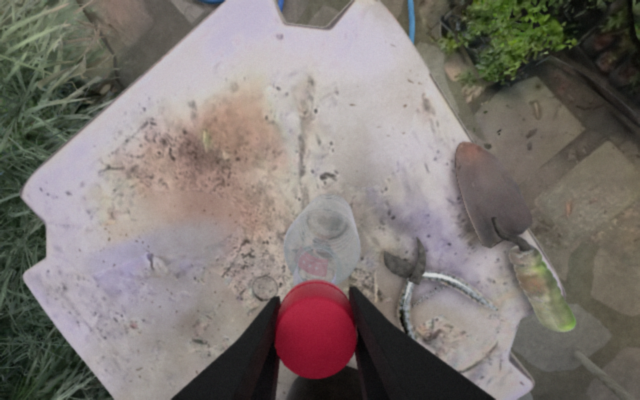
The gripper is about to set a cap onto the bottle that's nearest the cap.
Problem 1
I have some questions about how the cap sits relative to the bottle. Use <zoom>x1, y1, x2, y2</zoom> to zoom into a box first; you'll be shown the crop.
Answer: <zoom>230, 240, 390, 400</zoom>
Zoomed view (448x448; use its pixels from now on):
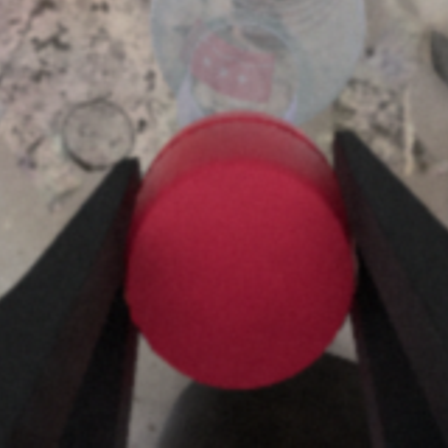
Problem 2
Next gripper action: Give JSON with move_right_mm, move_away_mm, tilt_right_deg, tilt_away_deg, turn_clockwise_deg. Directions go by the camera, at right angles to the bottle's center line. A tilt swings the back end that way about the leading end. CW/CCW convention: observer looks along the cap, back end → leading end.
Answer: {"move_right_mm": -4.3, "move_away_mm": 1.3, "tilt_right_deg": -5, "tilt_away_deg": 7, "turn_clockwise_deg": 0}
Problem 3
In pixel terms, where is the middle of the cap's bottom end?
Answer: [240, 210]
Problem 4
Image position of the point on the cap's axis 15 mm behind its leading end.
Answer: [240, 266]
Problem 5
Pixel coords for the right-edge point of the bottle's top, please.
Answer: [295, 125]
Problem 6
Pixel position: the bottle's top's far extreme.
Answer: [224, 167]
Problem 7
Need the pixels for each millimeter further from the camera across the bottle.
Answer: 4.5
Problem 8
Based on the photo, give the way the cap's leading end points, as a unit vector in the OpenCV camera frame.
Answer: [-0.02, -0.02, 1.00]
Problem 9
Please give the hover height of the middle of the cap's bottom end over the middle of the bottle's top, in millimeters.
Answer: 33.9 mm
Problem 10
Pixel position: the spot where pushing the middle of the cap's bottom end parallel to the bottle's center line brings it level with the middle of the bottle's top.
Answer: [256, 110]
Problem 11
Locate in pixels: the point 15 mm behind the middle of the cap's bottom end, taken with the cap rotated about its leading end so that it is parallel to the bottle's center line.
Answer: [228, 277]
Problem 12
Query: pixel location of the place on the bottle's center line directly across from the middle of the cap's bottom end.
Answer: [212, 211]
